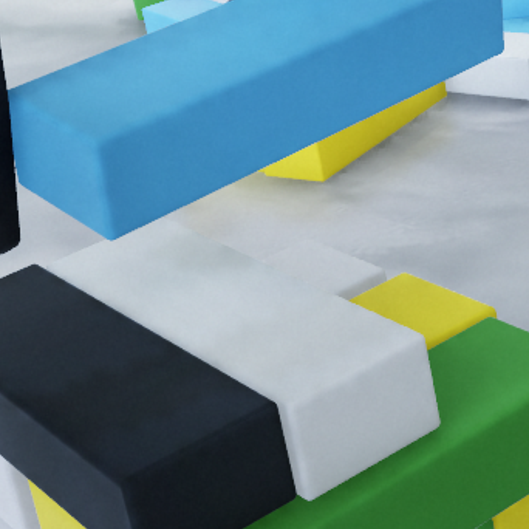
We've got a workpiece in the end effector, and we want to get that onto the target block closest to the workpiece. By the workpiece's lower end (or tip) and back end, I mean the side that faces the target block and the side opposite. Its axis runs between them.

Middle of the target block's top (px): [383, 321]
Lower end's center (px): [274, 116]
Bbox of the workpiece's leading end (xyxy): [17, 16, 507, 245]
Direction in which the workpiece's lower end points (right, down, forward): [0.10, 0.91, 0.39]
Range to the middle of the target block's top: 17.5 cm
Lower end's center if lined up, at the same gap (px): [337, 80]
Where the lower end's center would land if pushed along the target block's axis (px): [326, 366]
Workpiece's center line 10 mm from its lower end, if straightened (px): [255, 23]
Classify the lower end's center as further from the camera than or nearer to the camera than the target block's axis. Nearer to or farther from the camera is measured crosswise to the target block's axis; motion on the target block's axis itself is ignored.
Nearer
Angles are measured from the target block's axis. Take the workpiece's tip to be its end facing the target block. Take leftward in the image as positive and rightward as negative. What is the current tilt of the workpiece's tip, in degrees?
5°
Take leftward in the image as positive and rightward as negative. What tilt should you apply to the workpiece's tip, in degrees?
-5°
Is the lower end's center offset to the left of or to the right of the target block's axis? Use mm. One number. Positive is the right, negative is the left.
-7.0
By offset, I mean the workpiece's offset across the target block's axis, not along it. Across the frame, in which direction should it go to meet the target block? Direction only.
right
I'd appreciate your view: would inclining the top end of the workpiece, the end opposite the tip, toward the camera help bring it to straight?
No
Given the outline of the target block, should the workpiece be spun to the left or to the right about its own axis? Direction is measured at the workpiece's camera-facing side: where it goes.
Left
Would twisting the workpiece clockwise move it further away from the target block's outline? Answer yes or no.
No
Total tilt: 9 deg
